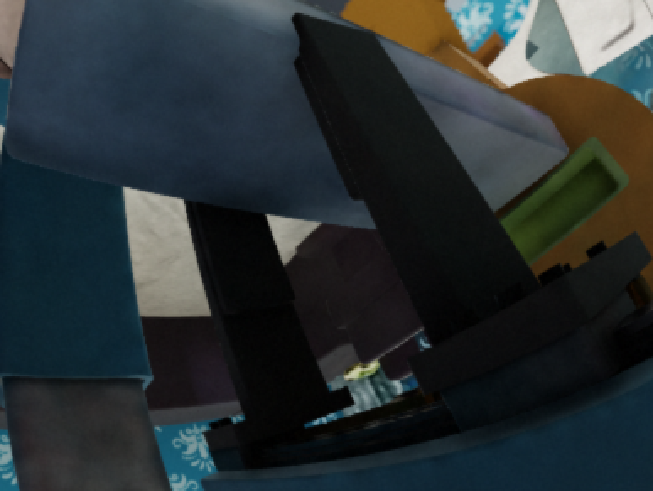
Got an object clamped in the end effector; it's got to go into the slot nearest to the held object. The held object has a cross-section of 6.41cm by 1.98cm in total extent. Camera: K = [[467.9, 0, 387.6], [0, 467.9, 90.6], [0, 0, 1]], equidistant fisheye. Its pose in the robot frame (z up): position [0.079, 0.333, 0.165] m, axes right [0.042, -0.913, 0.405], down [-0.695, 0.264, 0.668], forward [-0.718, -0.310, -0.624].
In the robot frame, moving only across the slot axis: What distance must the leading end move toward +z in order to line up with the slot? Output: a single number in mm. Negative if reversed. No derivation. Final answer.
21
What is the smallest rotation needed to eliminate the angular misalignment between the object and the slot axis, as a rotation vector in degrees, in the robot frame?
[4, -4, -5]
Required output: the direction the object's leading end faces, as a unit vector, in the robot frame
[-0.60, -0.80, 0.10]
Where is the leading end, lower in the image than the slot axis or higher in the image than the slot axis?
Higher
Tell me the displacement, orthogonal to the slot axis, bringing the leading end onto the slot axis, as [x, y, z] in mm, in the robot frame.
[1.2, -1.1, 21.3]
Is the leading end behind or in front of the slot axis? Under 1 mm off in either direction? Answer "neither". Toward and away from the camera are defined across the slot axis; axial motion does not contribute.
Behind
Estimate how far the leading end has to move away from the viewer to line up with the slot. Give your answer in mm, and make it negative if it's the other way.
-17
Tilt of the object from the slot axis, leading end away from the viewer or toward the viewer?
Toward
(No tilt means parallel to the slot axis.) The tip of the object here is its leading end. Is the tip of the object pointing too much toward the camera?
Yes
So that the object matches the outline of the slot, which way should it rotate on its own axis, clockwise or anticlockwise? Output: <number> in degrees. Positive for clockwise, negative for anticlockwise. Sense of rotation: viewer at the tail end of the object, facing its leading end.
-6.1
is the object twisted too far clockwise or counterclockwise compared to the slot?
clockwise
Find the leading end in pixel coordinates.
(504, 180)
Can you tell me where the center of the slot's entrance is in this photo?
(542, 218)
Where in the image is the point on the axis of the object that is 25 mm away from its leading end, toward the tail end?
(466, 171)
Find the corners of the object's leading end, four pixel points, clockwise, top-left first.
(447, 200), (548, 116), (571, 154), (461, 237)
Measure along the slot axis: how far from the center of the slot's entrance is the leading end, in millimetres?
8 mm
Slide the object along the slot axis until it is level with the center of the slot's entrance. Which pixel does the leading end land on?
(512, 181)
